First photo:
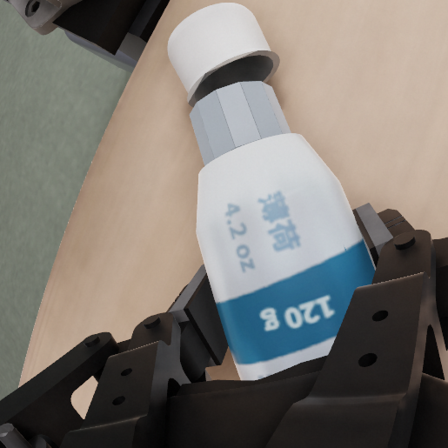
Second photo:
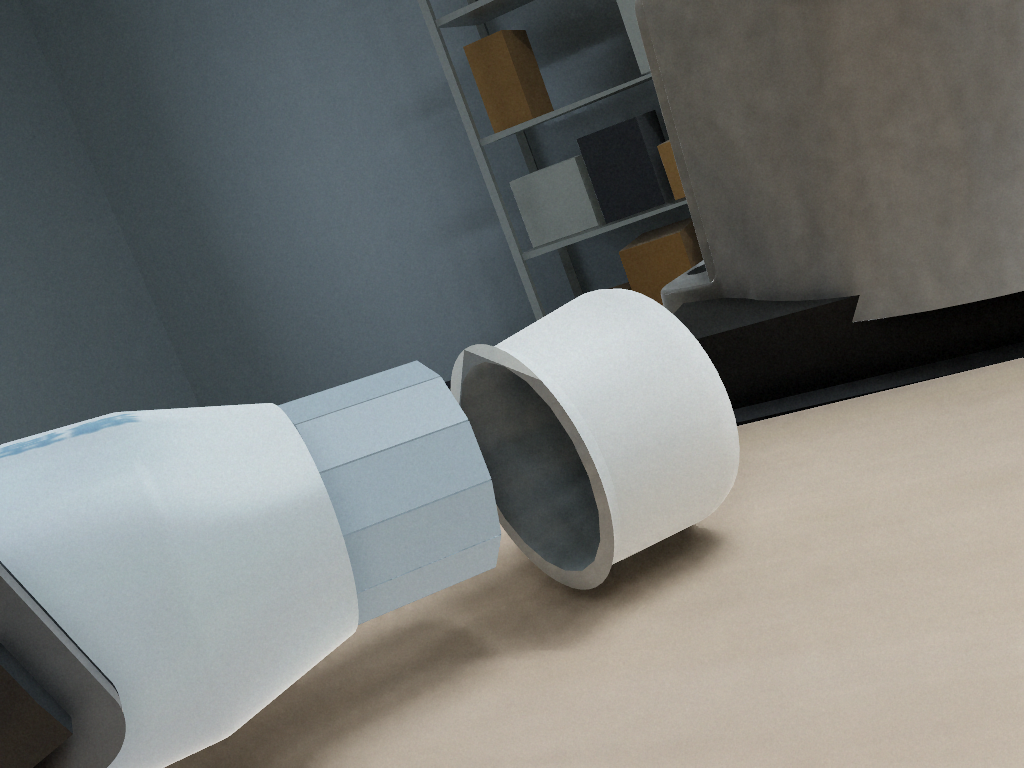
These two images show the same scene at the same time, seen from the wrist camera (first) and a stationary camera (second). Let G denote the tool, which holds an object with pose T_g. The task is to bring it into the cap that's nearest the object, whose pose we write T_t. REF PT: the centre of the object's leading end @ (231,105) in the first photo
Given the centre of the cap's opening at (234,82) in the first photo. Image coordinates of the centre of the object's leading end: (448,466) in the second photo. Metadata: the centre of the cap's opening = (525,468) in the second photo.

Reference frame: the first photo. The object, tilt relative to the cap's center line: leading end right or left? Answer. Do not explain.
Right

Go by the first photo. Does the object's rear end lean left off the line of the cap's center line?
Yes

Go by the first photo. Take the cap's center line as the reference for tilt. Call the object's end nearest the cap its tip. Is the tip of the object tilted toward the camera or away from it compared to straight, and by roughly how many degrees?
Away from the camera, 5.4°

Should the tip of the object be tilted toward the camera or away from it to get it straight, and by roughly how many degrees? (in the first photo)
Toward the camera, 5.4°

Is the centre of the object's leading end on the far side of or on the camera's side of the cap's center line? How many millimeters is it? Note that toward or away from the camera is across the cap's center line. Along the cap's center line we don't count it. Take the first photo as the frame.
Camera's side, 3.8 mm

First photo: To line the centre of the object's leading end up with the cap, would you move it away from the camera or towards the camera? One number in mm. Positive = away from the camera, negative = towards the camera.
3.8
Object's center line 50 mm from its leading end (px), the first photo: (278,235)
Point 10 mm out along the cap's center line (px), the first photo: (245,103)
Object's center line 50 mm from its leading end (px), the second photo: (99,593)
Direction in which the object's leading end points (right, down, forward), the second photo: [0.87, -0.29, 0.39]
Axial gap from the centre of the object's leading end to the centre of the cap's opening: 9.5 mm
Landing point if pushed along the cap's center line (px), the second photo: (501,439)
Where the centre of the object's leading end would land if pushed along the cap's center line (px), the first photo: (221,84)
